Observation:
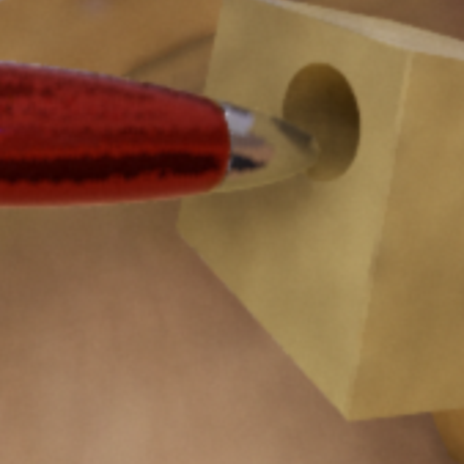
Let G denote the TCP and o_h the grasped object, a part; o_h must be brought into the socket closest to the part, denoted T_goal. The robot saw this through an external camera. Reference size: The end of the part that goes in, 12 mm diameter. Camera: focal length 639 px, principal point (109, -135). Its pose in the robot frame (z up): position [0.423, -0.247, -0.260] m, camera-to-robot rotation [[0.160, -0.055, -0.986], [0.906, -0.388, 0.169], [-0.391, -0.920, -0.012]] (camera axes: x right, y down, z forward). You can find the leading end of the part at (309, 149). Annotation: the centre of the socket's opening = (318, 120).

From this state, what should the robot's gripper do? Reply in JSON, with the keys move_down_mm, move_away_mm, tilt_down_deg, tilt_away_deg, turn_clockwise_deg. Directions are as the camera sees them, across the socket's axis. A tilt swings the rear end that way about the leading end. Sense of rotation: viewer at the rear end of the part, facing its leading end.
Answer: {"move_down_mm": -3.4, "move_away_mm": -0.3, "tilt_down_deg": -1, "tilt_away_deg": 1, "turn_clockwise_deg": 0}
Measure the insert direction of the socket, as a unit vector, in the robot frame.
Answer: [-0.24, 0.79, -0.57]
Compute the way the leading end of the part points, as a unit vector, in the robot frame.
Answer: [-0.25, 0.79, -0.55]
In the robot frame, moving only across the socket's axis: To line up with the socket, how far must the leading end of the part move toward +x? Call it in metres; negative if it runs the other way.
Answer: -0.0007
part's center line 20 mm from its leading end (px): (166, 141)
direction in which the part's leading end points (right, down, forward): [0.90, 0.22, 0.39]
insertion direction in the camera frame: [0.90, 0.23, 0.37]
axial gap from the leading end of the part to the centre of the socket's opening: 0.0012 m
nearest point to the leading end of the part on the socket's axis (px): (310, 119)
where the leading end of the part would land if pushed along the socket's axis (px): (317, 149)
